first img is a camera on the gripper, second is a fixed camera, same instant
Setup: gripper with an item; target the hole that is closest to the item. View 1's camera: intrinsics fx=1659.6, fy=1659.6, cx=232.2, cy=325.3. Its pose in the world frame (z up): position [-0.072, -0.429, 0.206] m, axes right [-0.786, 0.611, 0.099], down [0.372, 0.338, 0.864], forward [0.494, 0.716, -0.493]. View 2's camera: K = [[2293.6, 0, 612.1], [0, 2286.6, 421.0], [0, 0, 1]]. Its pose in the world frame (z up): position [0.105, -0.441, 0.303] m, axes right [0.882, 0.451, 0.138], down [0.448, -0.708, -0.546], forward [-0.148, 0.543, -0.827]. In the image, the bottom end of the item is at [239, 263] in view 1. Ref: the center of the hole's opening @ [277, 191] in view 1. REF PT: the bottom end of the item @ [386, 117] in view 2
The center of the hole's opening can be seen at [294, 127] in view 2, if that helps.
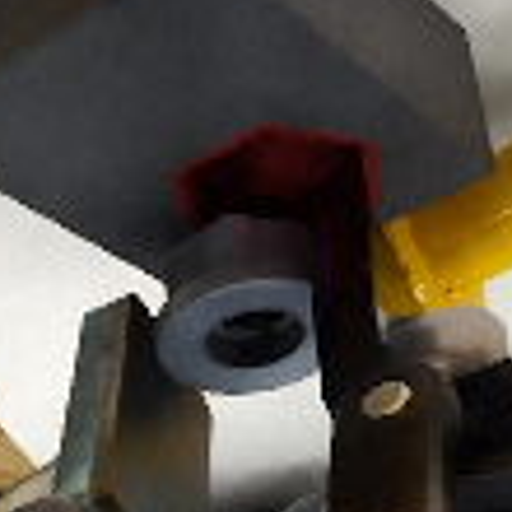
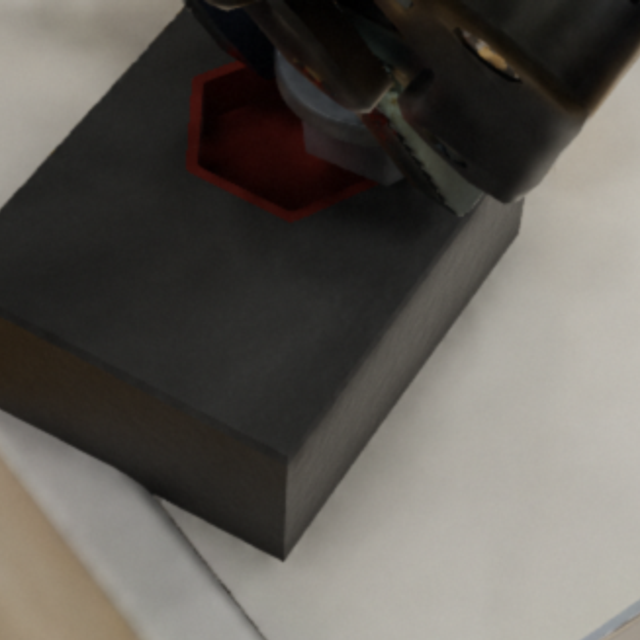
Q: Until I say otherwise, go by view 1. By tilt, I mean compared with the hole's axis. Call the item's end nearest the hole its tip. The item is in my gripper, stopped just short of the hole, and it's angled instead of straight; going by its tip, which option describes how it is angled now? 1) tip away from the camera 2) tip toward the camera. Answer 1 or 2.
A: 1

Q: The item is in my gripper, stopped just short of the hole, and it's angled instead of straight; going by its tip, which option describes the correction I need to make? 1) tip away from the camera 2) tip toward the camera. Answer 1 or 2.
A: 2

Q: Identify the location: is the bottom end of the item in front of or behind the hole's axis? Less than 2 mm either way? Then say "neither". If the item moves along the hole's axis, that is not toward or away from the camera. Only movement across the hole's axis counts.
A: Behind

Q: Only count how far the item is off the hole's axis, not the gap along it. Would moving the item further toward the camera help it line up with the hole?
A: Yes
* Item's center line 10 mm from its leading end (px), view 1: [252, 328]
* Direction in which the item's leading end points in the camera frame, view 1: [-0.16, -0.80, 0.57]
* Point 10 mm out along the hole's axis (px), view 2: [296, 70]
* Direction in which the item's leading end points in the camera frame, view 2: [-0.02, 0.56, 0.83]
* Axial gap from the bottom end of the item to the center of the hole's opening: 4 mm
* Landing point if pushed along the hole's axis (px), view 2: [384, 139]
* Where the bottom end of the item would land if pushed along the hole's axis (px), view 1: [235, 237]

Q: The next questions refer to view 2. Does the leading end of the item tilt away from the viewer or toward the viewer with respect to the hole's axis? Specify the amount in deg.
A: Toward, 1°
